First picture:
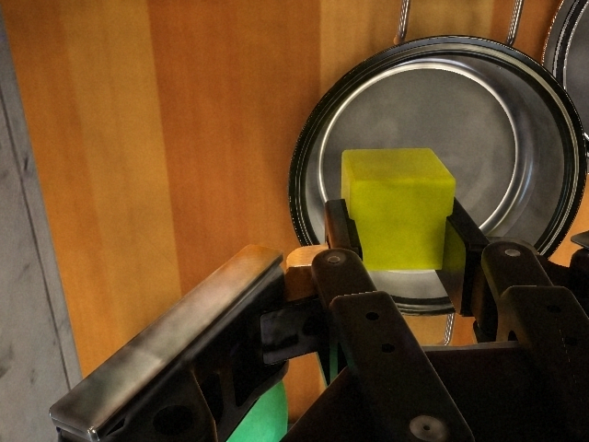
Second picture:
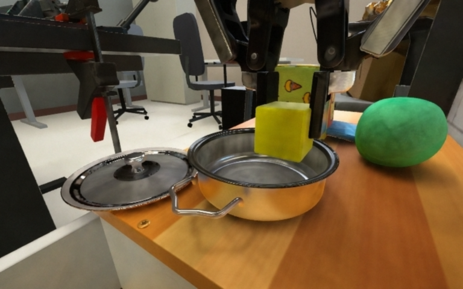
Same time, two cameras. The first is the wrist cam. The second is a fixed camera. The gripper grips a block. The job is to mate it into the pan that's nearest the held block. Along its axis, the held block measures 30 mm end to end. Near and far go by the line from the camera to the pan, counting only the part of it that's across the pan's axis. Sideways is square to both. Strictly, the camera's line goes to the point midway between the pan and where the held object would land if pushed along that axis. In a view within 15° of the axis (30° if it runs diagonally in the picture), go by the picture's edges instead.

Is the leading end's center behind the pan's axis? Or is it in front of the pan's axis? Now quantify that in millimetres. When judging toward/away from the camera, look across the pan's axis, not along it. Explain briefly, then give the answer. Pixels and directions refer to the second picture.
The second picture: leading end at (283, 150), pan at (259, 147)
The first picture: leading end at (384, 189), pan at (435, 191)
Let g be the gap along the axis, d the offset away from the second picture's camera, and s the offset to the right in the second picture
s ≈ 16.0 mm
In the second picture it looks -1.3 mm out along the axis: 0.93 g + 0.37 d - 0.02 s = -1.3
In the first picture it looks -9.8 mm out along the axis: 0.42 g + 0.88 d - 0.22 s = -9.8
Solving: g = 2.2 mm, d = -8.2 mm
So: In front, 8.2 mm
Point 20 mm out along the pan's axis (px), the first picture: (451, 214)
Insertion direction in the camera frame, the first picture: [0.01, -0.40, 0.92]
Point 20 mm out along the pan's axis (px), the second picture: (261, 120)
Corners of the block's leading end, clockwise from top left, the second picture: (253, 153), (271, 141), (312, 148), (300, 163)
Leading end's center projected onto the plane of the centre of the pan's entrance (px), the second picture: (283, 154)
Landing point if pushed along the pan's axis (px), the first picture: (383, 187)
